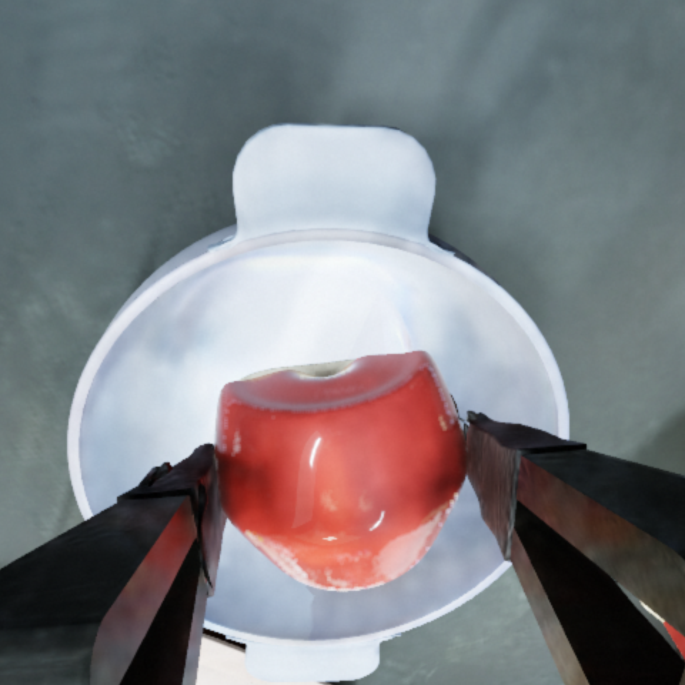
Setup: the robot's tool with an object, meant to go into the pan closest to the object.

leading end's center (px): (340, 461)
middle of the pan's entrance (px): (322, 475)
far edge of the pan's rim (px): (344, 640)
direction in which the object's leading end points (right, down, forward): [-0.06, -0.45, 0.89]
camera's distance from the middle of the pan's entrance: 17.2 cm
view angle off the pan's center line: 35.4°
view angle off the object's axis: 30.5°
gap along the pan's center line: 14.4 mm
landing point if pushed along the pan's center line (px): (335, 426)
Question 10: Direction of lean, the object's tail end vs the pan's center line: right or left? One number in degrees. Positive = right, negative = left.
0.9
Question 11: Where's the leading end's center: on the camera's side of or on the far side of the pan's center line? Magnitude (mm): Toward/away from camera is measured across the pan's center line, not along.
camera's side, 13.3 mm
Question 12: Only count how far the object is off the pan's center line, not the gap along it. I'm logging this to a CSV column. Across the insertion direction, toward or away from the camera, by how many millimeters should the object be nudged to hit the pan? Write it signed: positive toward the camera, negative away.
-13.3
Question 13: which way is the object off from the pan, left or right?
right
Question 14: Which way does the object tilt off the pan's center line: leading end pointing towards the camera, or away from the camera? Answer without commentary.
away
